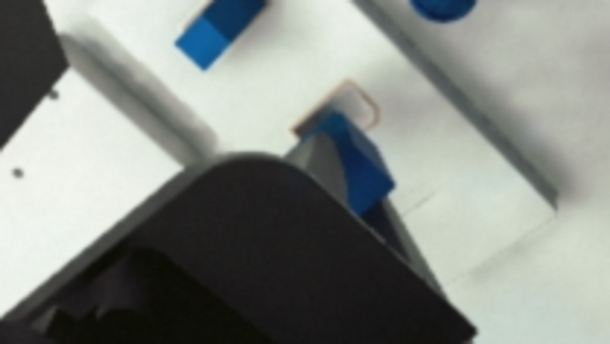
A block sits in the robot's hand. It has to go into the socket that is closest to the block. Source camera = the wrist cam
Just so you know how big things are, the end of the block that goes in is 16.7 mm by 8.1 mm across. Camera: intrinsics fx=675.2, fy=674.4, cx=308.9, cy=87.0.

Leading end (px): (319, 145)
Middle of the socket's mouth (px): (336, 123)
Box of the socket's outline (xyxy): [295, 86, 373, 155]
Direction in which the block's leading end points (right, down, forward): [-0.10, -0.34, 0.93]
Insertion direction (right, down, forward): [0.18, -0.42, 0.89]
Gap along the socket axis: 1.40 cm
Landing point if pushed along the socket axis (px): (328, 117)

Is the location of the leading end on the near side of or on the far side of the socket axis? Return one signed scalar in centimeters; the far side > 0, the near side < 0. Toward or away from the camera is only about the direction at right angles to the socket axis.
-0.12

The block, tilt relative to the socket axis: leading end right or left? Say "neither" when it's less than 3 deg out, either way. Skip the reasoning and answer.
Left

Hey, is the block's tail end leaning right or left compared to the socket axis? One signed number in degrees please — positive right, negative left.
14.3

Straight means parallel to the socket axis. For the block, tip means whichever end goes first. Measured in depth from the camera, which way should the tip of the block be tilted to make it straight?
Toward the camera

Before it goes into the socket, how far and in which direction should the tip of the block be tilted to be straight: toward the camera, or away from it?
9.4° toward the camera
